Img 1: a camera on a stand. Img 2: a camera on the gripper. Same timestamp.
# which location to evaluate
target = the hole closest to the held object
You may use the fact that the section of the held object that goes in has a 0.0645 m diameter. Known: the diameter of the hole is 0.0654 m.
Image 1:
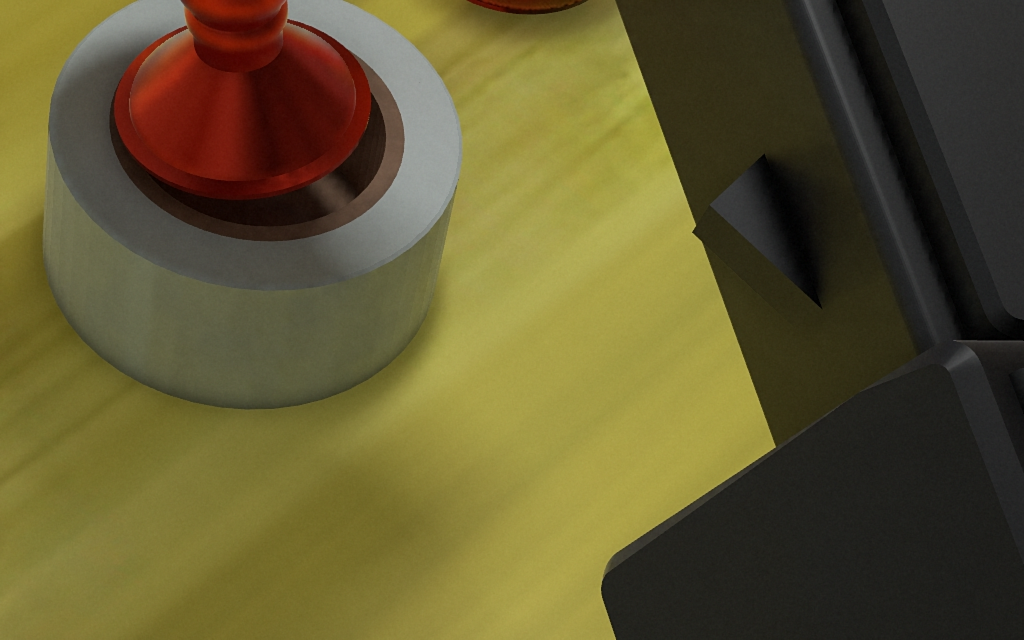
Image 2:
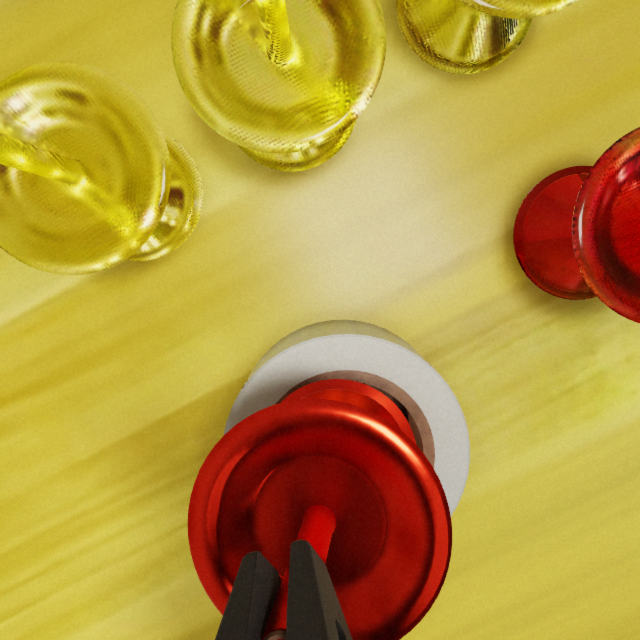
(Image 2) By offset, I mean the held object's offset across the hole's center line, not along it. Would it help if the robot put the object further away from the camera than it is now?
Yes
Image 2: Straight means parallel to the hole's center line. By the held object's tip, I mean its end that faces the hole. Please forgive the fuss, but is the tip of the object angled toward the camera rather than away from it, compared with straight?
No
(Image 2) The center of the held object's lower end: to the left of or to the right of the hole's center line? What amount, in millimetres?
3 mm left
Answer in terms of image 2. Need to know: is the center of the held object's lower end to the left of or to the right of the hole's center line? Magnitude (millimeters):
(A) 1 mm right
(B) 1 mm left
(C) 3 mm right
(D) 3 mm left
D
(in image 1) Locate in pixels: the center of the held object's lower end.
(243, 107)
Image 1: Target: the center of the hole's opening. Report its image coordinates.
(258, 127)
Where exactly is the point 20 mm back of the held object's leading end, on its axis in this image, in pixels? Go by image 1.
(239, 50)
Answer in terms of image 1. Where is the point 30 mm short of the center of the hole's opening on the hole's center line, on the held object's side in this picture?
(268, 46)
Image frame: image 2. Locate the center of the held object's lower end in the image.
(337, 456)
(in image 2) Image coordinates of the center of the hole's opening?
(346, 457)
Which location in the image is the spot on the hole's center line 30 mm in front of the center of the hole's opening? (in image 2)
(349, 487)
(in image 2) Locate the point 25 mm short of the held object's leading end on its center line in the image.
(332, 475)
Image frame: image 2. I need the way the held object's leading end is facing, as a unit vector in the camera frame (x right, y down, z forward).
[0.11, -0.03, 0.99]
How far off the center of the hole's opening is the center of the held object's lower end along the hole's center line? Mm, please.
6 mm
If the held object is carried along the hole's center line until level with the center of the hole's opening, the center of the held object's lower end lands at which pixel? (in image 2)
(337, 451)
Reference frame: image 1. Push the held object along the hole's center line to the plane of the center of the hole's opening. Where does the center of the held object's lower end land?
(241, 122)
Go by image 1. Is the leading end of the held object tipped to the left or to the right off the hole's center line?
right
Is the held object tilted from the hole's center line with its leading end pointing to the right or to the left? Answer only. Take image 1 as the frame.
right
